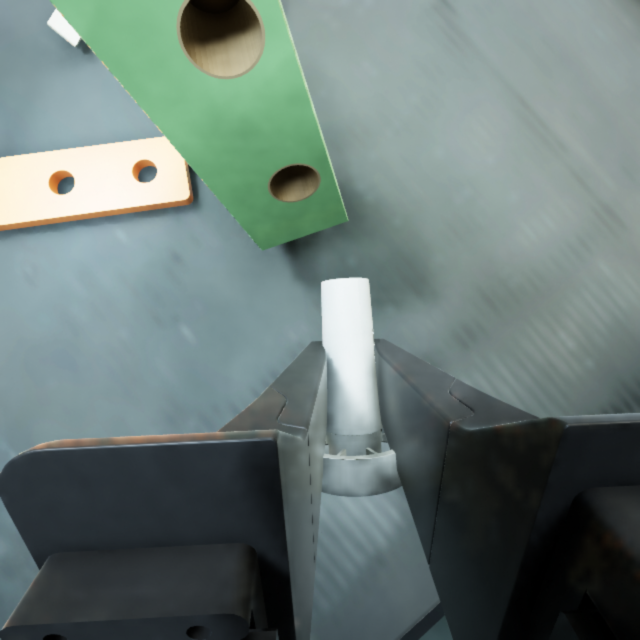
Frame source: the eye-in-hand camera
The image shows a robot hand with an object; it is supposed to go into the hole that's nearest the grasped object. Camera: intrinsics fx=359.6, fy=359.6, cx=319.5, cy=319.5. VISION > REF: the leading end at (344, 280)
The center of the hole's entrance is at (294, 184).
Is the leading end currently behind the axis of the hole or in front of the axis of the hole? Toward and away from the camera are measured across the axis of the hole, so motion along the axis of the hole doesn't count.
Behind

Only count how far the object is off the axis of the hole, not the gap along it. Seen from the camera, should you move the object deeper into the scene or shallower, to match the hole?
Shallower

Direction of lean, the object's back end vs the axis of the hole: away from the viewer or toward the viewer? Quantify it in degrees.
19° away

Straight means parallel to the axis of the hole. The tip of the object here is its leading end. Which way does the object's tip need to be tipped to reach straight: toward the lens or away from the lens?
Away from the lens, by 19°.

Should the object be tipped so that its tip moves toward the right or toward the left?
Its tip should move toward the left.
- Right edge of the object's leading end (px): (368, 279)
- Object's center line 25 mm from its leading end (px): (349, 367)
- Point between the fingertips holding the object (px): (342, 356)
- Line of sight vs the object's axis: 84°
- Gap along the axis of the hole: 36.2 mm
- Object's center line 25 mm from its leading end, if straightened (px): (367, 364)
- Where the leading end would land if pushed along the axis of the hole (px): (317, 181)
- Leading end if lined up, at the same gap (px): (319, 284)
